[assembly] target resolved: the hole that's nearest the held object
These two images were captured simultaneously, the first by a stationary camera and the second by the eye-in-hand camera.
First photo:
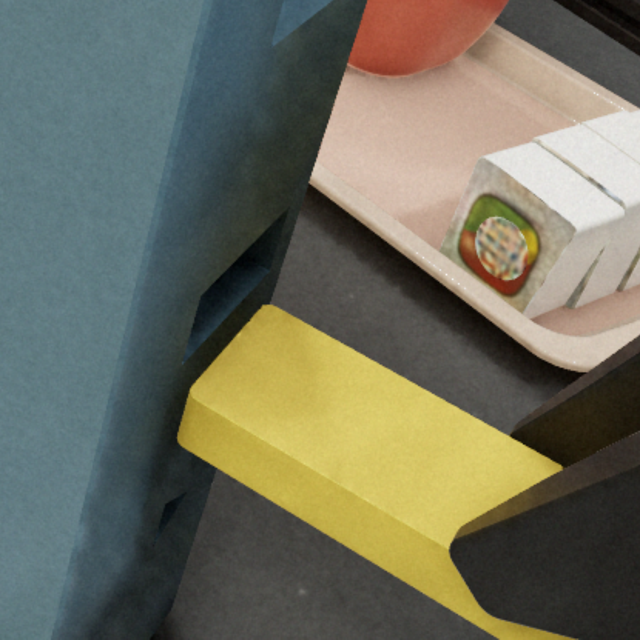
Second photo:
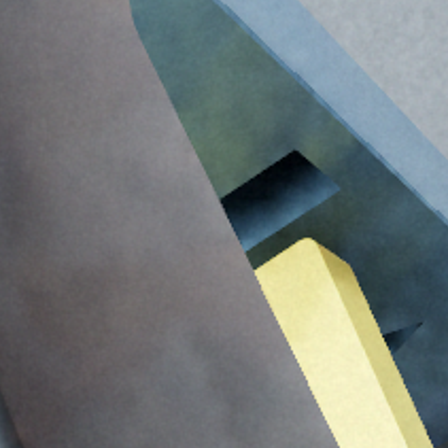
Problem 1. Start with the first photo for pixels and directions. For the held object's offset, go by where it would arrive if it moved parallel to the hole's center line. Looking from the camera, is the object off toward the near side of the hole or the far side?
Far side

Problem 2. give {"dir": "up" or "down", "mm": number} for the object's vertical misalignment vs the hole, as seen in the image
{"dir": "down", "mm": 12.0}

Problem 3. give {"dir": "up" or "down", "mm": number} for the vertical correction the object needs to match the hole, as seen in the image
{"dir": "up", "mm": 12.0}
